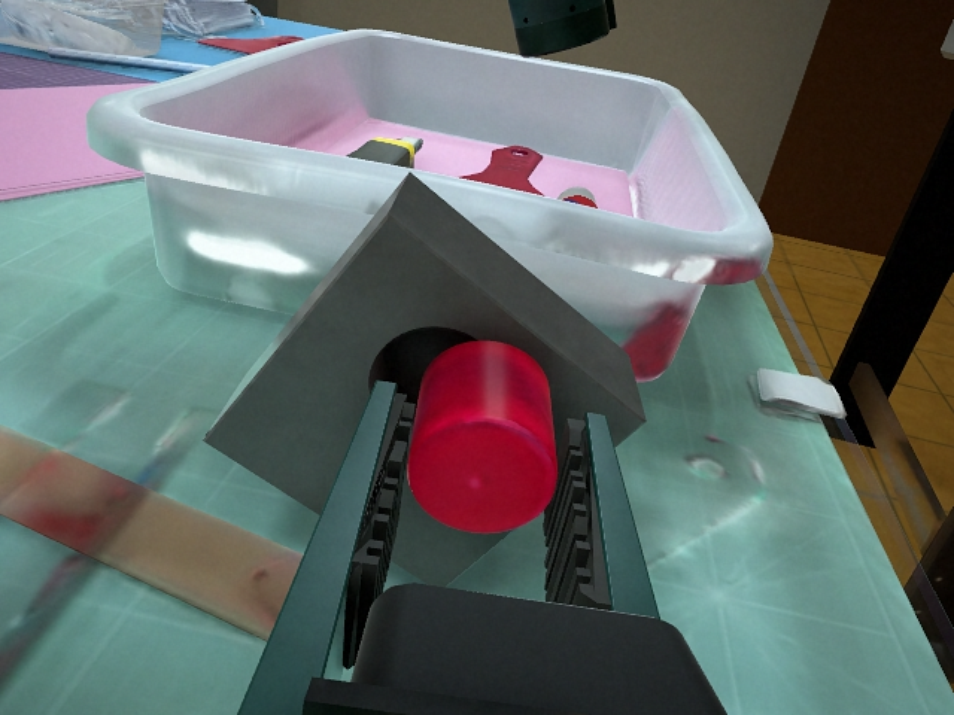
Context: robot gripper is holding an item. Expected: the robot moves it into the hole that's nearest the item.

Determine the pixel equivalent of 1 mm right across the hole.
4.5

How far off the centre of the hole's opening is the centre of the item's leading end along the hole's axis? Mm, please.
1.8 mm

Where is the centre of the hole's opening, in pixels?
[436, 387]

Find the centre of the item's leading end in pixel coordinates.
[484, 394]

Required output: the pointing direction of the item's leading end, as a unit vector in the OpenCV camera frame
[0.05, -0.54, 0.84]

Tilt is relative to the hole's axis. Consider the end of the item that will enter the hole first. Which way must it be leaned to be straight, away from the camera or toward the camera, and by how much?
Away from the camera, 3°

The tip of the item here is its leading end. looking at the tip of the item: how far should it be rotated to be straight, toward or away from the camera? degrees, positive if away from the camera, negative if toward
+3°

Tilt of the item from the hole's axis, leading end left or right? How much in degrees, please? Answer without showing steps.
Left, 1°

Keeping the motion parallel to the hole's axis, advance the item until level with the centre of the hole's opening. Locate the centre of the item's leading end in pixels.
[484, 390]

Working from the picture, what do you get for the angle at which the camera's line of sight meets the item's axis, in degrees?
35°
